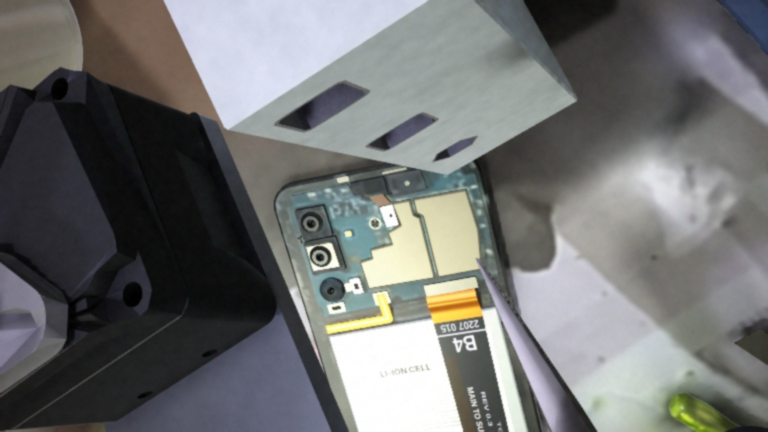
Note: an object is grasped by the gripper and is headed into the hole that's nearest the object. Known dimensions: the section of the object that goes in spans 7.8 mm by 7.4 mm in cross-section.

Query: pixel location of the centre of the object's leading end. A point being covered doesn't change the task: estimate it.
(477, 258)
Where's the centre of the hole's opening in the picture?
(402, 132)
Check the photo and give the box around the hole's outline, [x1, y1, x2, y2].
[366, 113, 437, 150]
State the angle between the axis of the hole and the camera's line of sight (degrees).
76
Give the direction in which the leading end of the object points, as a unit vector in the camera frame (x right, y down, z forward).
[-0.46, -0.86, 0.21]
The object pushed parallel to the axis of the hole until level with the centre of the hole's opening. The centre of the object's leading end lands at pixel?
(413, 135)
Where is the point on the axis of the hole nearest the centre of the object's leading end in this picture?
(468, 260)
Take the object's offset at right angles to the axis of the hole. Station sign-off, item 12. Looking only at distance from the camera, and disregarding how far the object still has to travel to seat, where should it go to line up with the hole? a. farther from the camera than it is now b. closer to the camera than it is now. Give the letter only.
b
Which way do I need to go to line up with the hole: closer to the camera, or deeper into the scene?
Closer to the camera.
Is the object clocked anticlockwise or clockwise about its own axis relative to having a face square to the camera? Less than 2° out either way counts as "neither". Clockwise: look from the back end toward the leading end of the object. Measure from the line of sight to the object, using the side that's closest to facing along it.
Anticlockwise
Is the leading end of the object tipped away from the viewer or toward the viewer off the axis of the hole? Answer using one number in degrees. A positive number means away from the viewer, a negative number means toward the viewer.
2
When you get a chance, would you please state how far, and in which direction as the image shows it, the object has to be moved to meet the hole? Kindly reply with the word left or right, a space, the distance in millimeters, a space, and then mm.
left 1.9 mm
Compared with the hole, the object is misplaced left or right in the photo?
Right
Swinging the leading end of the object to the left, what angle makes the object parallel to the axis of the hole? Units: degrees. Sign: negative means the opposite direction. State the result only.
-1
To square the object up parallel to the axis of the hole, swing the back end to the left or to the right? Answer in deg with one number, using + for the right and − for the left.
-1
